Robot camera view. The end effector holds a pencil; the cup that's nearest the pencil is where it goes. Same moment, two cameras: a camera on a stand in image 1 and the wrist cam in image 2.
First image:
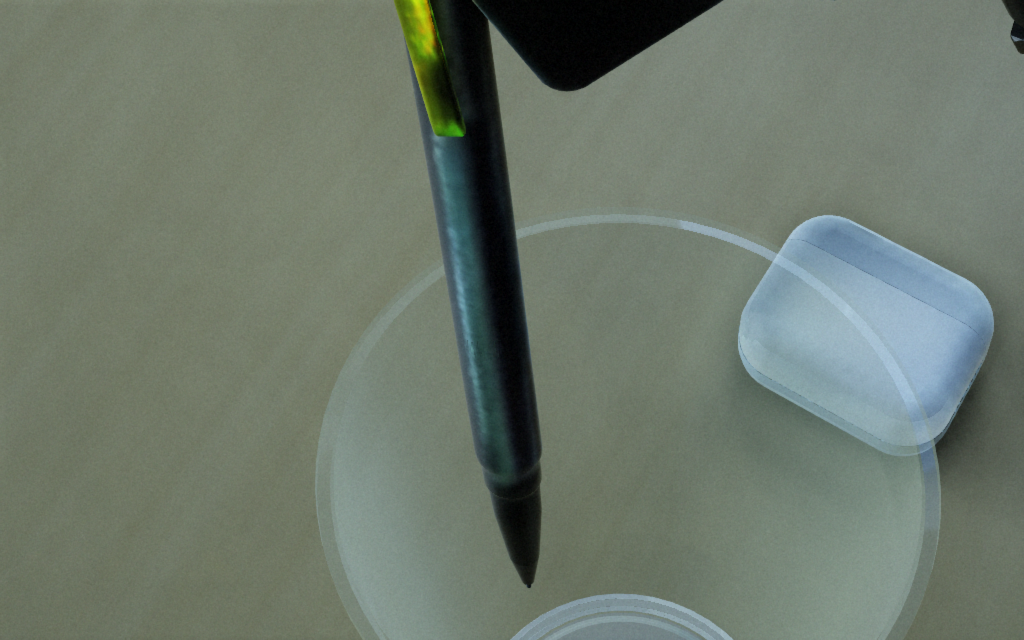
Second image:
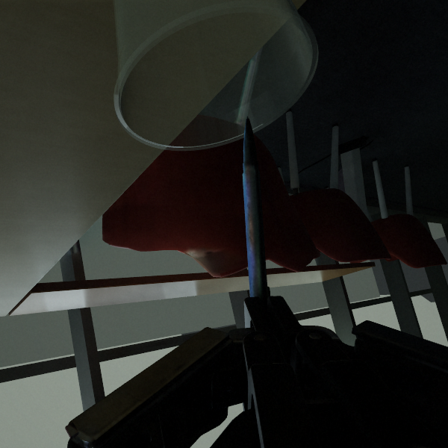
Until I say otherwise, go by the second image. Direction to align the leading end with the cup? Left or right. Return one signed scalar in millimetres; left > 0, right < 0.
12.9
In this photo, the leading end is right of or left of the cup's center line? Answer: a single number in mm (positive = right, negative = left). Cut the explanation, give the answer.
12.9
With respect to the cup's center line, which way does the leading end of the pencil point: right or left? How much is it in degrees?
Right, 9.8 degrees
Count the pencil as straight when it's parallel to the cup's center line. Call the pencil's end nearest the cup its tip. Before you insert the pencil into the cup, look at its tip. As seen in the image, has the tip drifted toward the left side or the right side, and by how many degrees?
The right side, 9.8 degrees
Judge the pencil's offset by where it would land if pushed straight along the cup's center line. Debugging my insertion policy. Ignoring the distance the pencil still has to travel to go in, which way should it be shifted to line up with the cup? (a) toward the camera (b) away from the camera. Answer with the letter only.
a
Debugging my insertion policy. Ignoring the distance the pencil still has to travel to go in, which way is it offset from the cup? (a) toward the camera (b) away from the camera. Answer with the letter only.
b
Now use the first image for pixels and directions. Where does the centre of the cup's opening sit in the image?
(625,465)
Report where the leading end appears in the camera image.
(529,586)
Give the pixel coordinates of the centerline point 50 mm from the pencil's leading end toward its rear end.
(490,353)
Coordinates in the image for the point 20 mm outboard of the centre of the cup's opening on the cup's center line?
(627,396)
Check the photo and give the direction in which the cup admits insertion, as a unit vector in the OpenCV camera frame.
[0.03, 0.55, 0.84]
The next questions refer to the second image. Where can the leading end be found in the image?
(247,116)
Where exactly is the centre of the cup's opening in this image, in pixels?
(215,96)
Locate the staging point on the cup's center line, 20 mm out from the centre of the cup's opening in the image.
(224,134)
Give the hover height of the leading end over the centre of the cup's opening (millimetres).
2.4 mm
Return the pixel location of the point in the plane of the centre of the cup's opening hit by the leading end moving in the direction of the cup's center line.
(246,112)
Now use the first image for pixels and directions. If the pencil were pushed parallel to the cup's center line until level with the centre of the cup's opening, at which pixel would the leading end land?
(529,593)
